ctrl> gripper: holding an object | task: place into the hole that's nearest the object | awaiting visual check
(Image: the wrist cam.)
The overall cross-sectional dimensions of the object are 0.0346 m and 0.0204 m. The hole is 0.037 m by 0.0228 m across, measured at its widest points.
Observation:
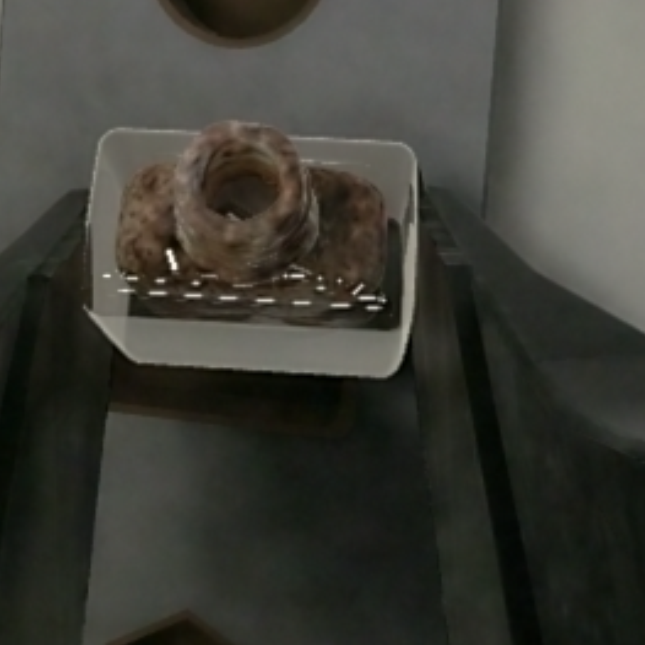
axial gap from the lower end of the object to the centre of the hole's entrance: 8 mm
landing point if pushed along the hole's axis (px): x=277, y=281

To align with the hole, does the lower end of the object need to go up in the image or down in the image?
down

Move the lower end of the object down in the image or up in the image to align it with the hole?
down

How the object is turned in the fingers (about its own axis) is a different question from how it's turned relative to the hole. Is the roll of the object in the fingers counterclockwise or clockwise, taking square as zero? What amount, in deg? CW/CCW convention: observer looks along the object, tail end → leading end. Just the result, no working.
clockwise, 5 degrees

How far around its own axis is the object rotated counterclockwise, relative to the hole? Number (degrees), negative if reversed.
3
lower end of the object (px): x=266, y=291

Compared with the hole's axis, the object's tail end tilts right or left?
right

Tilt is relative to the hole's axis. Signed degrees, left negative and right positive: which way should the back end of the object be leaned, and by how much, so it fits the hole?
-6°
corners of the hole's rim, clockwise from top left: x=83, y=231, x=352, y=258, x=338, y=429, x=70, y=397
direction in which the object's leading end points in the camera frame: [0.03, 0.38, 0.92]

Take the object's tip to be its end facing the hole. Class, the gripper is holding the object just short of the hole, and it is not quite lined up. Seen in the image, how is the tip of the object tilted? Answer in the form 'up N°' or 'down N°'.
down 23°

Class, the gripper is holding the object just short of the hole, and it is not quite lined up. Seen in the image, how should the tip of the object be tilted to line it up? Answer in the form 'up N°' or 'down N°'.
up 23°
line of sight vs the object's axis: 13 degrees
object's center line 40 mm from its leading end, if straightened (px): x=196, y=362
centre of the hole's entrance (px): x=209, y=329
